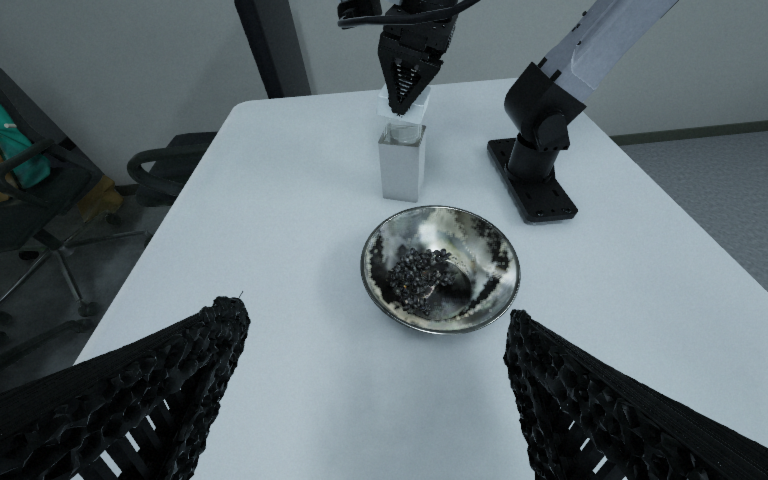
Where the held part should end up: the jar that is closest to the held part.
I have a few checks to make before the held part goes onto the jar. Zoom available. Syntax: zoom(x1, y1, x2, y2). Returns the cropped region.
zoom(350, 60, 450, 160)
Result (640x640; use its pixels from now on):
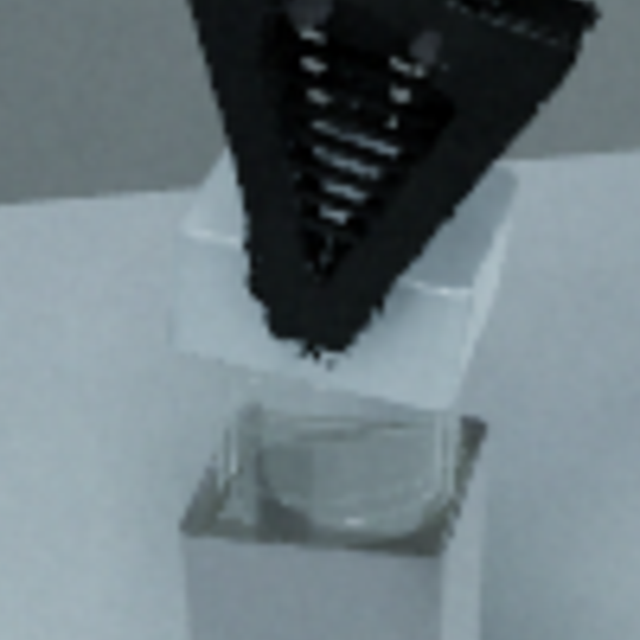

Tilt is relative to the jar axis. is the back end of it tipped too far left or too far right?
right

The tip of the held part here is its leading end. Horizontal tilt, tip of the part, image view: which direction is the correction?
Right

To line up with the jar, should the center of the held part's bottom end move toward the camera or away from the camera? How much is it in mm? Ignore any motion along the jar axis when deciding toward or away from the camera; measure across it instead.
Can't tell exactly from this view: somewhere between 6 mm toward and 6 mm away. I'd look again from closer, or from another side.
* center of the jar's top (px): (335, 385)
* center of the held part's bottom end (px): (337, 315)
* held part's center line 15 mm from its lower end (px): (347, 243)
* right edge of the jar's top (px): (458, 379)
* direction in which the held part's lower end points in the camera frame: [-0.10, 0.63, 0.77]
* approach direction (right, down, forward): [0.06, 0.64, 0.76]
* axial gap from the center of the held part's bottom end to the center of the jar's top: 14 mm
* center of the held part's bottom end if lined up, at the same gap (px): (334, 323)
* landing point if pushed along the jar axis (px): (338, 377)
